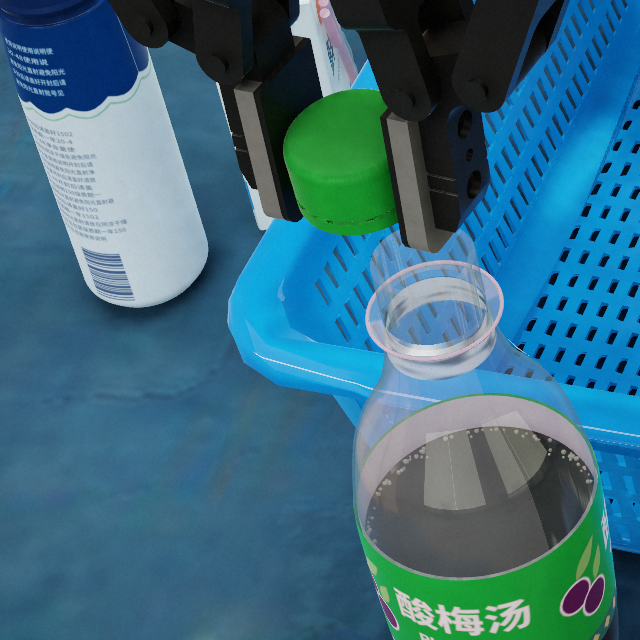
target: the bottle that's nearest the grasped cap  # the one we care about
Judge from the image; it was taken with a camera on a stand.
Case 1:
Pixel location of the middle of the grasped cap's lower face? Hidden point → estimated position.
[364, 185]
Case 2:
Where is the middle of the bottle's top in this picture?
[422, 258]
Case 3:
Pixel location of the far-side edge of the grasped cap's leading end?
[354, 141]
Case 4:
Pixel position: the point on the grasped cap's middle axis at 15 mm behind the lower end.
[349, 137]
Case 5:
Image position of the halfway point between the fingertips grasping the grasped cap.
[366, 189]
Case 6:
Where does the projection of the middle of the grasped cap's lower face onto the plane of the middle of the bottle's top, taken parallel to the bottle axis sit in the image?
[389, 286]
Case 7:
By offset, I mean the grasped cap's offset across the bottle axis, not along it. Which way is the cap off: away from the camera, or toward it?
toward
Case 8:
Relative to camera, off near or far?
Near
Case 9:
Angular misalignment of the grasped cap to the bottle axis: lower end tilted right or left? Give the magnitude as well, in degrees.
Right, 3°
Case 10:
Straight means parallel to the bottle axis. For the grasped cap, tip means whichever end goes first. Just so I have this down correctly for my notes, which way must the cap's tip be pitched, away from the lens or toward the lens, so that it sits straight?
Toward
